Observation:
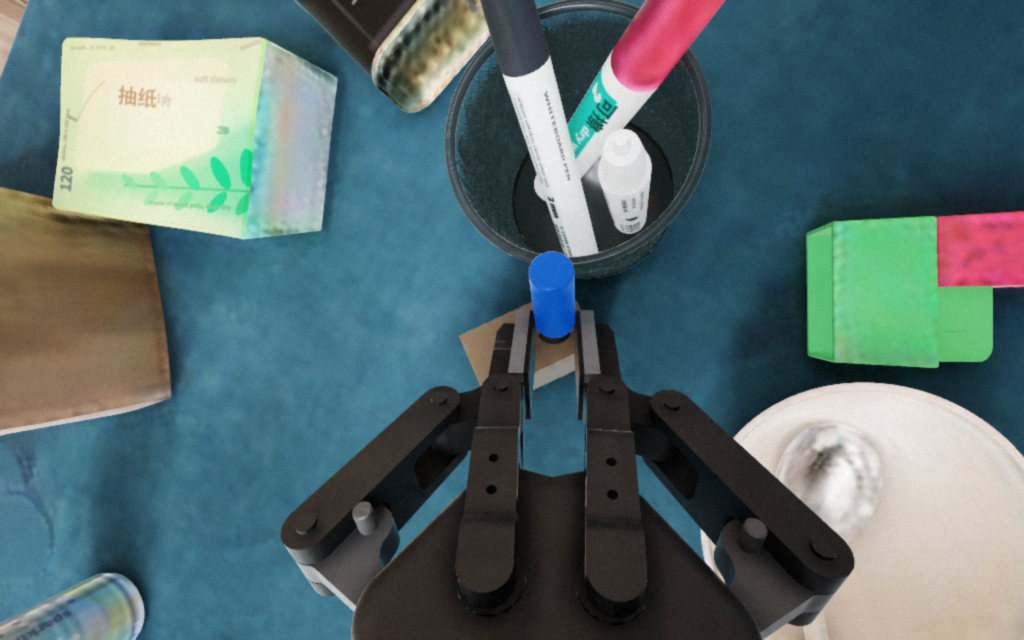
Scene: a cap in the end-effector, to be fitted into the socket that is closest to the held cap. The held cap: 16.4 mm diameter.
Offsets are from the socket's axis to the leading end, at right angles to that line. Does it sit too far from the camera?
No.
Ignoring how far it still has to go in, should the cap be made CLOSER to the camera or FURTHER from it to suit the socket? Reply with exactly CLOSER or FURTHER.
FURTHER
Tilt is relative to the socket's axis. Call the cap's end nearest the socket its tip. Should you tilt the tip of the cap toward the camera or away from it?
away
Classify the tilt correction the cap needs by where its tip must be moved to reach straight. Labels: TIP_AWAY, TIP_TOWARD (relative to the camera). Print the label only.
TIP_AWAY
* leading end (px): (554,318)
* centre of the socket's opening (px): (553,325)
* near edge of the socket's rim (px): (555,344)
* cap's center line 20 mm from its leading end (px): (553,298)
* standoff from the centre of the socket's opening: 27 mm
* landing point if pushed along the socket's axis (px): (555,337)
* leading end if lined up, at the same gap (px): (552,305)
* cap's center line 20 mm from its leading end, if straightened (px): (553,301)
